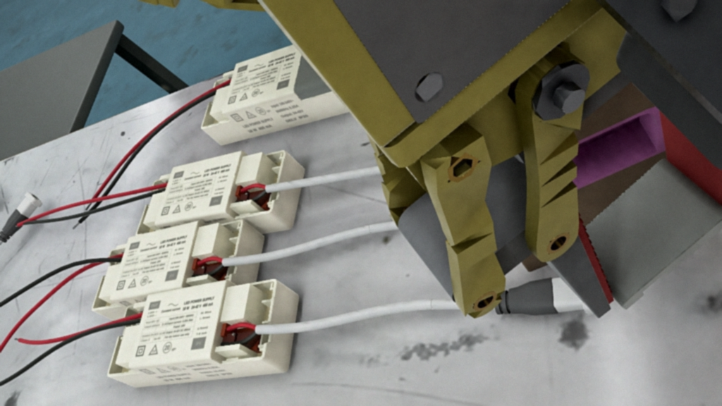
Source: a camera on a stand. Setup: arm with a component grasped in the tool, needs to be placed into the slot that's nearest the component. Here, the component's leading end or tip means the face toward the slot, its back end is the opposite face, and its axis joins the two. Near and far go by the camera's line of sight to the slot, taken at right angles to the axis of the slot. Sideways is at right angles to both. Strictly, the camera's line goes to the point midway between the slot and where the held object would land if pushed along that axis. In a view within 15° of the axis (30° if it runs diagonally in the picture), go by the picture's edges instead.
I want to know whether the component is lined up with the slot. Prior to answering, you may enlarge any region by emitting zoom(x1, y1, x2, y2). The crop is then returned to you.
zoom(460, 50, 710, 300)
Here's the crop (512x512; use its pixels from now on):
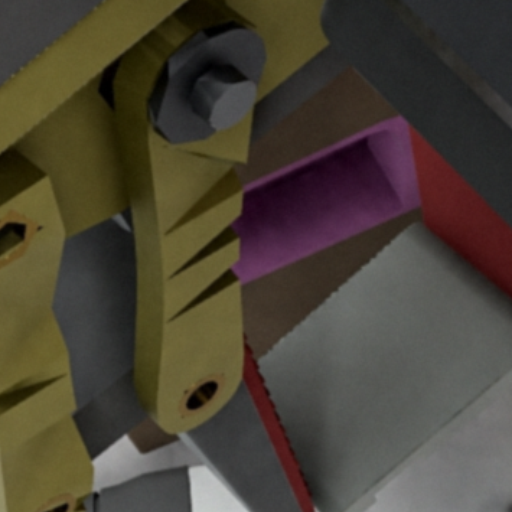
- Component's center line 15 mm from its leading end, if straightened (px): (364, 404)
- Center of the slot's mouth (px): (272, 224)
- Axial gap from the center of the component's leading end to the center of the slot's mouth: 22 mm
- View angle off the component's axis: 71°

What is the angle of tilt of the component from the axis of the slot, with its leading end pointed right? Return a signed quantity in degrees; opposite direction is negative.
-19
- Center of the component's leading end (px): (324, 325)

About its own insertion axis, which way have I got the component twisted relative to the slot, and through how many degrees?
Counterclockwise, through 6 degrees.
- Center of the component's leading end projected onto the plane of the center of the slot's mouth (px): (272, 222)
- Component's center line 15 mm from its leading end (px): (397, 394)
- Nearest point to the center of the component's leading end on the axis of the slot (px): (324, 327)

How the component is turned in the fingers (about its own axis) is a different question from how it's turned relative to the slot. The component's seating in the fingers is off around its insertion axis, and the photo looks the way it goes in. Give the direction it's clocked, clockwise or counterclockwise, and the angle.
counterclockwise, 9°

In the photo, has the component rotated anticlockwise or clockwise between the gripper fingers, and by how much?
It has rotated 9° anticlockwise between the fingers.
